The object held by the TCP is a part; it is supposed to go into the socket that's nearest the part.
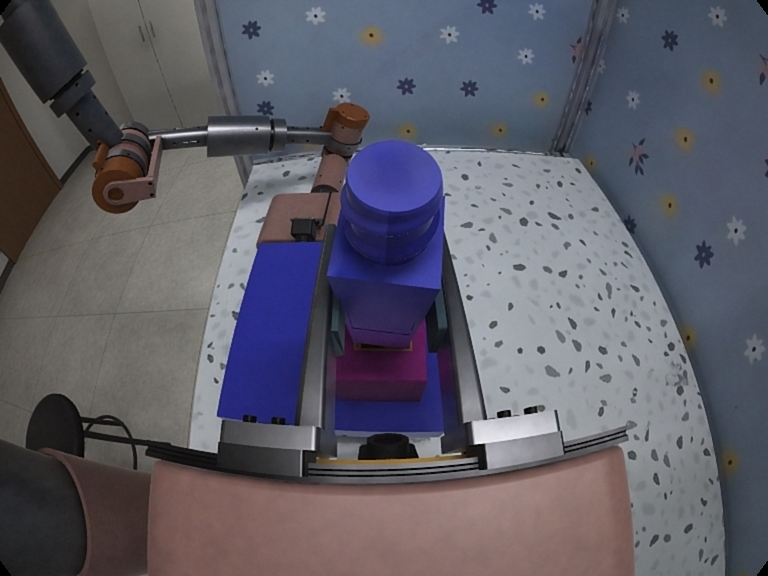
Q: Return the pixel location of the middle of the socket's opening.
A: x=383, y=324
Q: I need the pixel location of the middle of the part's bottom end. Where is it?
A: x=383, y=319
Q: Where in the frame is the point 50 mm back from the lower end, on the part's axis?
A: x=385, y=291
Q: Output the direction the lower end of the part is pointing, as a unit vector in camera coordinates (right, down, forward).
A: [-0.02, 0.33, 0.94]
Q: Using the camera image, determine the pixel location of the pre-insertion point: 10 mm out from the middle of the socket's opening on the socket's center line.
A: x=383, y=316
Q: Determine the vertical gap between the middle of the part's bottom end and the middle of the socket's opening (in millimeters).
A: 6.2 mm
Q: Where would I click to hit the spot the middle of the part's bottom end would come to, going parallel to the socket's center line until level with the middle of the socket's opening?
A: x=383, y=324
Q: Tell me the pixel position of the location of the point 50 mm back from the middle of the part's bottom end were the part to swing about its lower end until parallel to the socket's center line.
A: x=380, y=265
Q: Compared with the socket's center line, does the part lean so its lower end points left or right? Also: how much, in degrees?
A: left, 2°
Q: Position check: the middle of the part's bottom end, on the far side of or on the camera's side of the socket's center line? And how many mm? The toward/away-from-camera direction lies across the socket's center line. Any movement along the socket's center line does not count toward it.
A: camera's side, 0.2 mm
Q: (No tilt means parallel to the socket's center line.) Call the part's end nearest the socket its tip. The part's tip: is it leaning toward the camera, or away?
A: away
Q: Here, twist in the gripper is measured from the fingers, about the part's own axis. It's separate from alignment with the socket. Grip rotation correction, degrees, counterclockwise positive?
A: +8°
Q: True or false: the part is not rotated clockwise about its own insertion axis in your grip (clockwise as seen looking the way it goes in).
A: False
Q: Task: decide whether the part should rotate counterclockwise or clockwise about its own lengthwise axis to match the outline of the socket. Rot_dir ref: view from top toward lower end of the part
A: counterclockwise
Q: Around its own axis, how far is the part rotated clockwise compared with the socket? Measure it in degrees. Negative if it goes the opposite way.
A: +6
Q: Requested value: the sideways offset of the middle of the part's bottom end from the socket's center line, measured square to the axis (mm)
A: 0.2 mm
